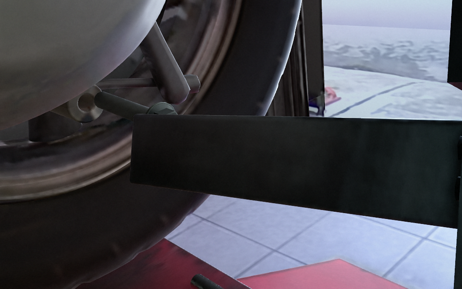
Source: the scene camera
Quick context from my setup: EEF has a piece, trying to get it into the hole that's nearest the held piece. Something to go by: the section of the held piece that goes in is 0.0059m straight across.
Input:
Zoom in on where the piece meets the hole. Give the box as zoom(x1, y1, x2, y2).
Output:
zoom(50, 40, 150, 140)
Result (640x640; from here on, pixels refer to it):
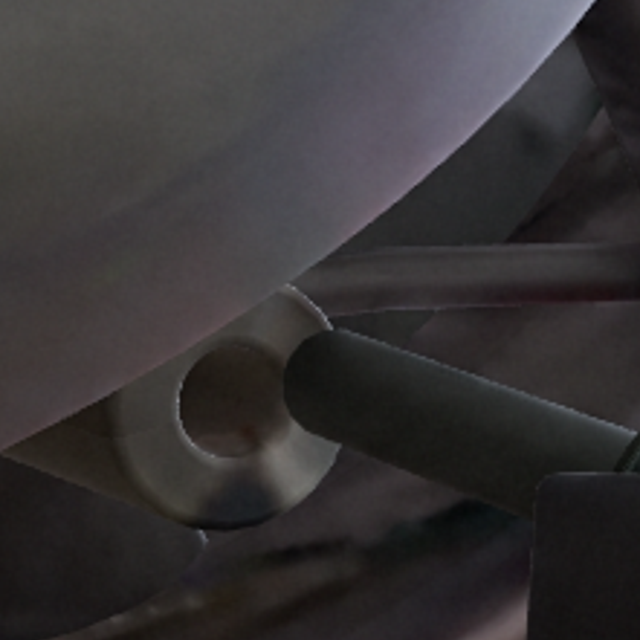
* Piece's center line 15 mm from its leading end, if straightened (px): x=471, y=423
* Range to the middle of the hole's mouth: 19.6 cm
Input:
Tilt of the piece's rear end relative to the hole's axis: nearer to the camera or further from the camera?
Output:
Further
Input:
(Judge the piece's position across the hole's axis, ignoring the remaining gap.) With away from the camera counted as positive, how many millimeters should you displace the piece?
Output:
1.4 mm
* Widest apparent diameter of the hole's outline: 113 px
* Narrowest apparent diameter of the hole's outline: 103 px
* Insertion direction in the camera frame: [-0.68, -0.21, 0.71]
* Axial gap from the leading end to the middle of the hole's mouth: 11.1 mm
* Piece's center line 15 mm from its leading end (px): x=478, y=437
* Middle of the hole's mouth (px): x=235, y=403
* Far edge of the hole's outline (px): x=285, y=418
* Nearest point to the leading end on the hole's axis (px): x=333, y=434
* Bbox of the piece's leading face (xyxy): [276, 326, 373, 433]
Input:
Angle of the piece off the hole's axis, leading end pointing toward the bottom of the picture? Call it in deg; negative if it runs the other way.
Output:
-2.2
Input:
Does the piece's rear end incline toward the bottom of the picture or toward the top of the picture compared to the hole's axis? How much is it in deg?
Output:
2.2° down
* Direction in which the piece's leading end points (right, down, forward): [-0.69, -0.26, 0.67]
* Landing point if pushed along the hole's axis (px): x=227, y=351
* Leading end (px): x=325, y=380
